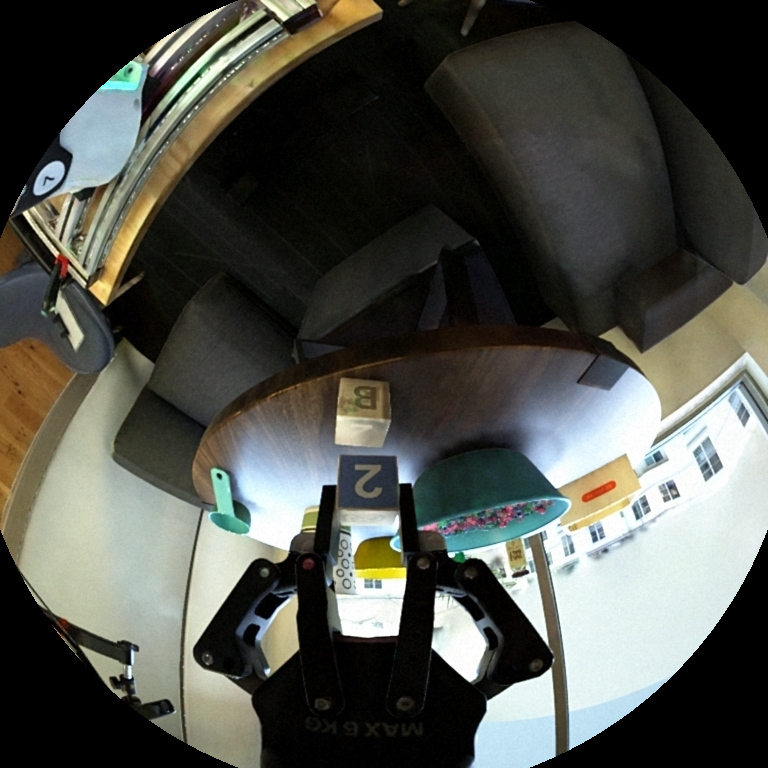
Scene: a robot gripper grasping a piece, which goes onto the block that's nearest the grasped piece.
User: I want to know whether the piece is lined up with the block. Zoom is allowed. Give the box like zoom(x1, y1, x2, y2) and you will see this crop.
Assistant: zoom(290, 390, 480, 580)
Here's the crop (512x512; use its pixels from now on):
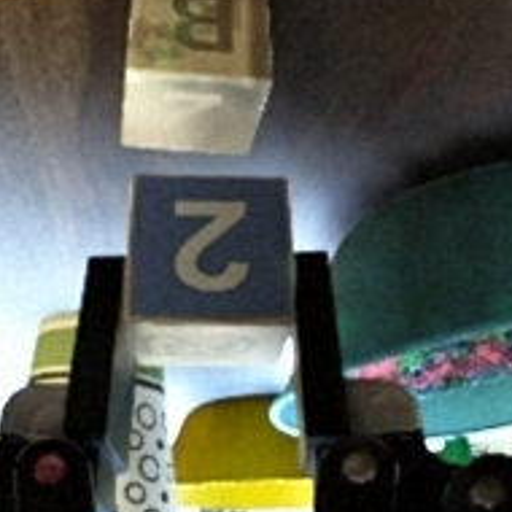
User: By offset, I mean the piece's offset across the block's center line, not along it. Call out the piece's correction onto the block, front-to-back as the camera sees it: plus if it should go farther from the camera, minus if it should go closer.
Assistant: -4 mm
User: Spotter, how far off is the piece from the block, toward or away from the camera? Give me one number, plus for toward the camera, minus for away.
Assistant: -4 mm
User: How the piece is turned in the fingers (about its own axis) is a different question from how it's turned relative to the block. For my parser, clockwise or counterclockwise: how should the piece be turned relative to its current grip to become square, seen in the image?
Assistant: counterclockwise
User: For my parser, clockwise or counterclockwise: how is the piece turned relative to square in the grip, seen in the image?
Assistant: clockwise
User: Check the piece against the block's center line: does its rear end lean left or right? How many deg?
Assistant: Left, 0.1 deg
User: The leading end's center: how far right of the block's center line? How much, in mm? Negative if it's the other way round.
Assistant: 3
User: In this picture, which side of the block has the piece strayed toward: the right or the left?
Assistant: It has strayed toward the right.
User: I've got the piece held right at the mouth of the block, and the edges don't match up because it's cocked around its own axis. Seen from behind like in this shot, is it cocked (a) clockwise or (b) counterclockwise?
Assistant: b
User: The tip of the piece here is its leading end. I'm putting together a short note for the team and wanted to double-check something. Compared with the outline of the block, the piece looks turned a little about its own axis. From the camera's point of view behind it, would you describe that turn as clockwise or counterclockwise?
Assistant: Counterclockwise
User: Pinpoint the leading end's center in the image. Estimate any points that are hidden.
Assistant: (207, 208)
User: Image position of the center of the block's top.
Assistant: (192, 116)
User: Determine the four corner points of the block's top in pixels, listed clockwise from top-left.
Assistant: (125, 68), (273, 80), (249, 157), (120, 147)
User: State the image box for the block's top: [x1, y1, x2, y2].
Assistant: [120, 68, 273, 157]
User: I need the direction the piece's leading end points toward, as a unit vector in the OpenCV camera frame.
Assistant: [-0.03, -0.72, 0.69]
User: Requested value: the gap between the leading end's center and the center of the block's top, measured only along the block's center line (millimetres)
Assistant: 20 mm
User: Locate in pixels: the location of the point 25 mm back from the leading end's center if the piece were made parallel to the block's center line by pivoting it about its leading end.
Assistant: (208, 325)
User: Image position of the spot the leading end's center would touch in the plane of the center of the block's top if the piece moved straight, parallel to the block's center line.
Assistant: (207, 126)
